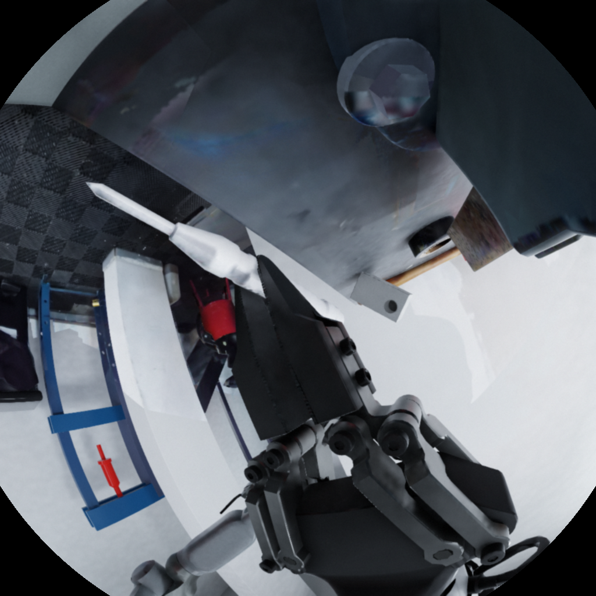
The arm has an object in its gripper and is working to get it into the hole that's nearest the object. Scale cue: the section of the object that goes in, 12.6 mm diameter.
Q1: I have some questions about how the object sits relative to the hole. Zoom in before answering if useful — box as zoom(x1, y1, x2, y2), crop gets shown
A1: zoom(260, 220, 410, 370)
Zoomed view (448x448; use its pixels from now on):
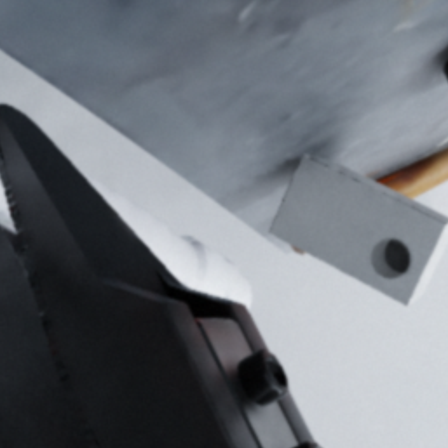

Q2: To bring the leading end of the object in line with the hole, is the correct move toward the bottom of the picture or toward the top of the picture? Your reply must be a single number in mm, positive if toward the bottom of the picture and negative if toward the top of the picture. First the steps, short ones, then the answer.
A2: Leading end at (232, 302), hole at (390, 258)
Gap along the axis ≈ 146.1 mm
Pushed straight in, it lands at (390, 253)
Its miss has a component of 5.1 px toward the top of the picture
Scale that way ≈ 2.7 px/mm
Offset = 5.1 / 2.7 = 1.9 mm
Final answer: 1.9

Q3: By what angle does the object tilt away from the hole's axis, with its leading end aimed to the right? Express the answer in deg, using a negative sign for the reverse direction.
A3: 8

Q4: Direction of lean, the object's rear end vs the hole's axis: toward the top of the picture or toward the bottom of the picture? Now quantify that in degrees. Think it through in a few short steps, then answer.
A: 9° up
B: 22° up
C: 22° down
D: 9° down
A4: Leading end at (232, 302)
20 mm back along its center line: (172, 269)
If it were straight, that would be at (182, 316)
The difference has a component of 45.4 px toward the top of the picture
At about 6.09 px/mm, that's 45.4 / 6.09 = 7.5 mm
Its rear end leans asin(7.5 / 20) = 22° that way, so its leading end points toward the bottom of the picture
Final answer: B

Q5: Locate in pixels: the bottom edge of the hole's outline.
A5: (389, 279)

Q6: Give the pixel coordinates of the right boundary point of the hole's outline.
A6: (410, 259)

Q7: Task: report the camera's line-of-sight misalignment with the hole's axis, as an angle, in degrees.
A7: 12°

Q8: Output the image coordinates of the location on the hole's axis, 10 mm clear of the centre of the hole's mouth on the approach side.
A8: (385, 260)

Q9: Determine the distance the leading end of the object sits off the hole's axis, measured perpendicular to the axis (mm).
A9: 1.9 mm
